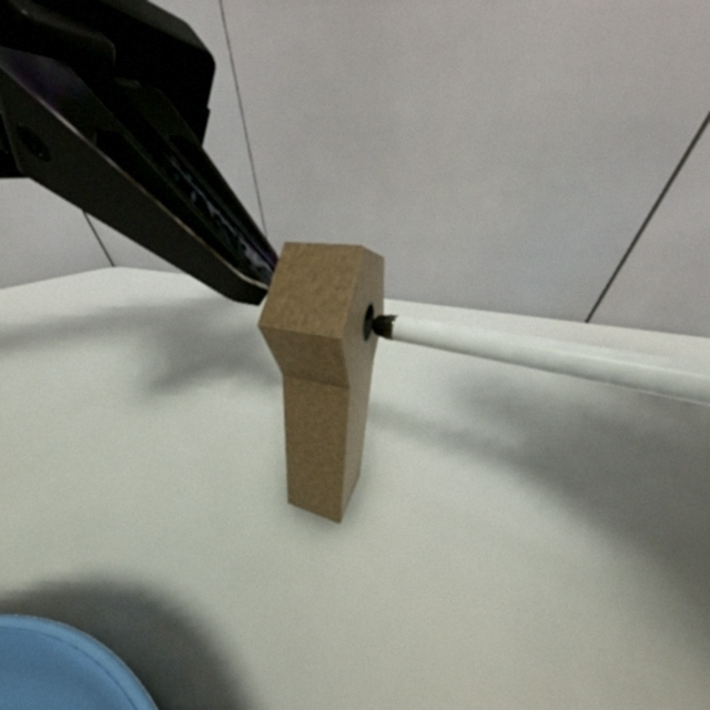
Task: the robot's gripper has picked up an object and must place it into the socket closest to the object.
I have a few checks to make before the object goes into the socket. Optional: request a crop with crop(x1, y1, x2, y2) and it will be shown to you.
crop(330, 250, 450, 370)
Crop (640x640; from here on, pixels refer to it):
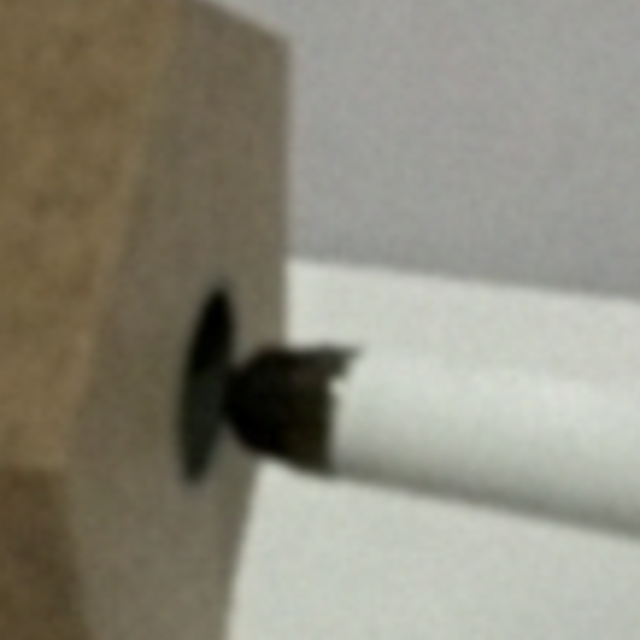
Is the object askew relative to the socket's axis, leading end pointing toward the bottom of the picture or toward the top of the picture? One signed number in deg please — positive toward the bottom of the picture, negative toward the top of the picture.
-2
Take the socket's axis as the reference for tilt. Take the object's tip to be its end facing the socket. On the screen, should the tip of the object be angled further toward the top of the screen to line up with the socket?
No
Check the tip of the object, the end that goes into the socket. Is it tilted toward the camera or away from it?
Away from it
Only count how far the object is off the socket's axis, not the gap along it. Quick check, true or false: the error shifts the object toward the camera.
False
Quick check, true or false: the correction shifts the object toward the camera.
True
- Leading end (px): (228, 394)
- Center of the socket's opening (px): (208, 386)
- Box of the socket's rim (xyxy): [178, 286, 234, 483]
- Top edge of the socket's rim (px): (222, 287)
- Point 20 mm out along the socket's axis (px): (529, 432)
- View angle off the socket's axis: 76 degrees
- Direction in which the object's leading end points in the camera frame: [-0.87, -0.22, 0.43]
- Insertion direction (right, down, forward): [-0.94, -0.17, 0.28]
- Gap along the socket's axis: 0 mm
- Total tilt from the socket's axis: 10 degrees
